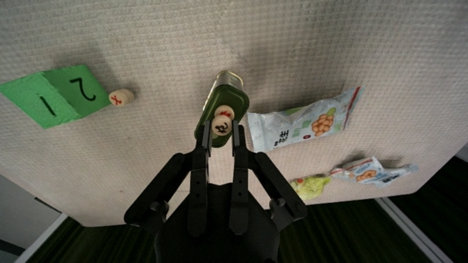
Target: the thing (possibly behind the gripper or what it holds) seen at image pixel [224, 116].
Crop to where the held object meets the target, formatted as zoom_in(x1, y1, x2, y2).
zoom_in(170, 70, 270, 170)
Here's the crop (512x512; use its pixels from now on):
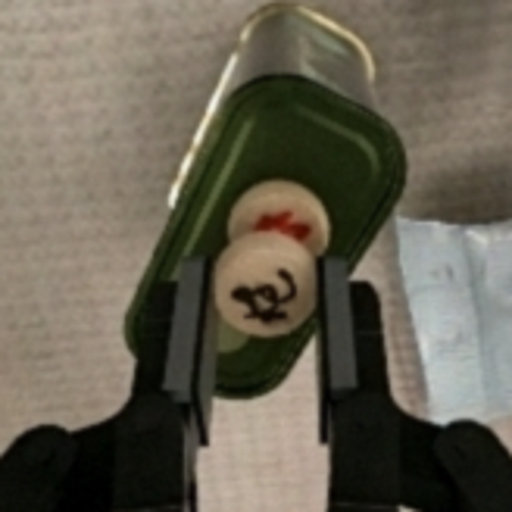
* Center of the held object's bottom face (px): [266, 273]
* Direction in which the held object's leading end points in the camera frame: [-0.04, -0.55, 0.83]
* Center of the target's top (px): [278, 240]
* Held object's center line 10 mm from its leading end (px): [265, 295]
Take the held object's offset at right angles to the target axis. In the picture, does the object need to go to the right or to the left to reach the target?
It needs to go to the right.
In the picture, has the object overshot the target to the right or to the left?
It has overshot to the left.
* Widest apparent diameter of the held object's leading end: 100 px
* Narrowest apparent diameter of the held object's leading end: 85 px
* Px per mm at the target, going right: 4.1
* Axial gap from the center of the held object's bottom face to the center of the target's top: 0.0076 m
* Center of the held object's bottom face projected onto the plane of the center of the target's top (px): [267, 258]
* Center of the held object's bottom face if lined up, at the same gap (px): [277, 255]
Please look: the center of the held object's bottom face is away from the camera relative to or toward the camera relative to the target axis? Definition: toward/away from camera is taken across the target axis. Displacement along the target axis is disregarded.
Away
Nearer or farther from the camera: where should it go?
nearer
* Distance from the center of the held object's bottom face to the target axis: 0.0057 m
